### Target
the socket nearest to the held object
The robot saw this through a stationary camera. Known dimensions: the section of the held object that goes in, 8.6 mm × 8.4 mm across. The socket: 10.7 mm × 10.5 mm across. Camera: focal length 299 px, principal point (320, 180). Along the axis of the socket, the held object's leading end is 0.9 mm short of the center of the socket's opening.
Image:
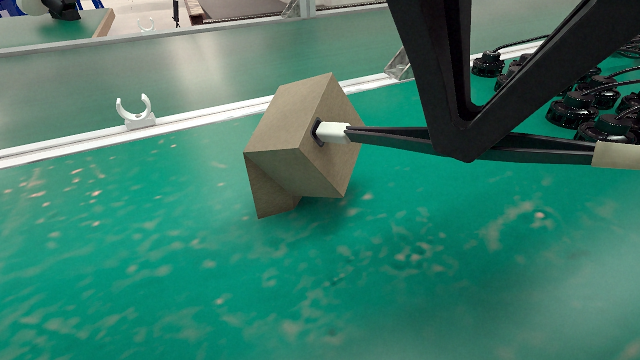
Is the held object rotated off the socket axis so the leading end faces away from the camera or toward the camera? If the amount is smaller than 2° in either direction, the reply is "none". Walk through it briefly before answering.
If it were straight, the held object would be seen about 53° from end-on
It's seen about 48° from end-on
Its back end leans 53 - 48 = 5° toward the camera, so its leading end points away from the camera
Final answer: away

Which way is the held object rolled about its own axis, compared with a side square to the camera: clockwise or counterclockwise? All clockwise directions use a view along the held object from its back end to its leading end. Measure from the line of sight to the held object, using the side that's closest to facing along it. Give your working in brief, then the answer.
Across its leading end, its midline runs from (317, 138) to (324, 125)
Square to the camera, that would run from (320, 139) to (321, 123)
So it's rolled about 35° clockwise
Final answer: clockwise

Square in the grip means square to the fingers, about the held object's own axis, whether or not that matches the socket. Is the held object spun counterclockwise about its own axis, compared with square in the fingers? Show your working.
Across its leading end, its midline runs from (317, 138) to (324, 125)
Square in the fingers, that would run from (316, 135) to (325, 128)
So it's rolled about 25° counterclockwise
Final answer: yes

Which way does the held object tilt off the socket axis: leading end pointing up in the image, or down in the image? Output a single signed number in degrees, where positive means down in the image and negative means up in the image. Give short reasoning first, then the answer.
Leading end at (321, 131)
50 mm back along its center line: (409, 139)
If it were straight, that would be at (413, 120)
The difference has a component of 17.6 px down in the image
At about 2.38 px/mm, that's 17.6 / 2.38 = 7.4 mm
Its back end leans asin(7.4 / 50) = 9° that way, so its leading end points up in the image
Final answer: -9
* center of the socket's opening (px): (319, 132)
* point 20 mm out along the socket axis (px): (351, 128)
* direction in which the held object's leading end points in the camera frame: [-0.74, -0.17, 0.65]
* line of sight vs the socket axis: 53°
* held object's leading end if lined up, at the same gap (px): (320, 132)
